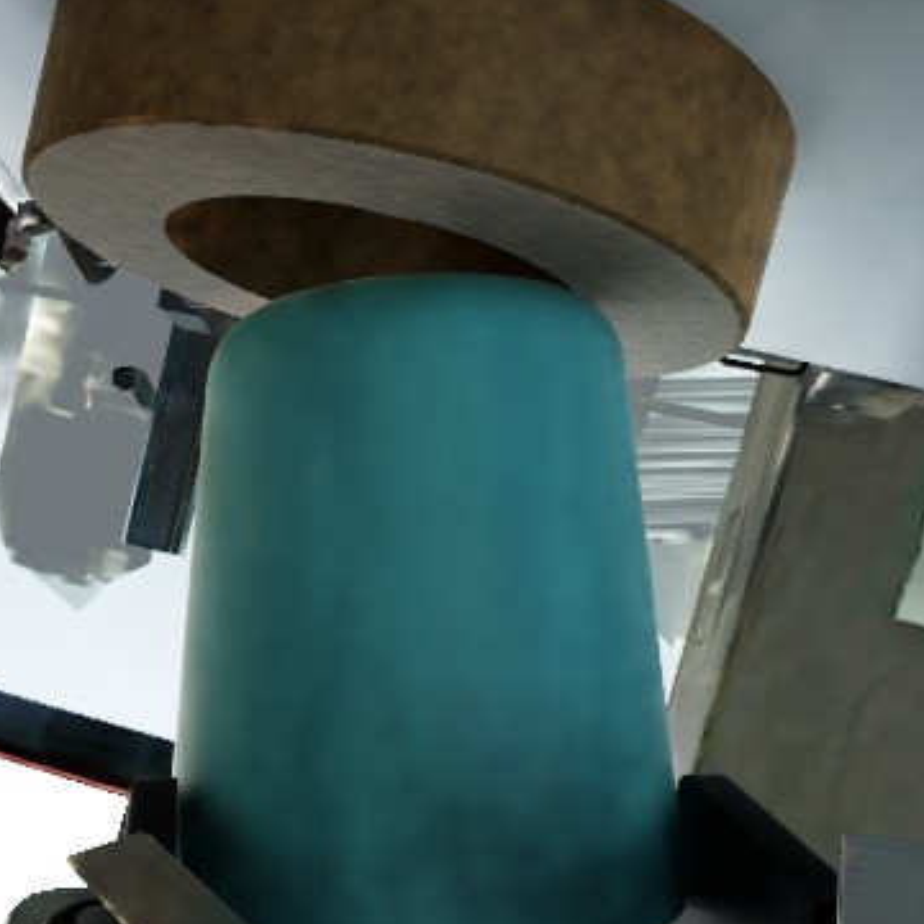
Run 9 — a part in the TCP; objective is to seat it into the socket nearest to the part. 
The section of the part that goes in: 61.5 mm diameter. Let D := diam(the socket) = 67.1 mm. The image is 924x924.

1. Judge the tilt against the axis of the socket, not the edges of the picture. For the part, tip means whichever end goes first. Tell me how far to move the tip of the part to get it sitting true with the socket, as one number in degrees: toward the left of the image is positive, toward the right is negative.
-15°

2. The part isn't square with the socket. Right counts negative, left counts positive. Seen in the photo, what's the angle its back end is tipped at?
-15°

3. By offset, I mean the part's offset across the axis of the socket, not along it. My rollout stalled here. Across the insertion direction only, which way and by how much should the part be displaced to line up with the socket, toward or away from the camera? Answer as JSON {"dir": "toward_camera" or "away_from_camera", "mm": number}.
{"dir": "away_from_camera", "mm": 16}

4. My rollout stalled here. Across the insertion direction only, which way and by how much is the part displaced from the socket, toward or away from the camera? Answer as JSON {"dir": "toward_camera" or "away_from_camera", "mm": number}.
{"dir": "toward_camera", "mm": 16}

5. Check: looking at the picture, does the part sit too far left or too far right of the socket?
Too far right

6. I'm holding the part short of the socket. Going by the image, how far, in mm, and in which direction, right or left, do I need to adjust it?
6 mm, left

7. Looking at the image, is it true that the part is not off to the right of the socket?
No
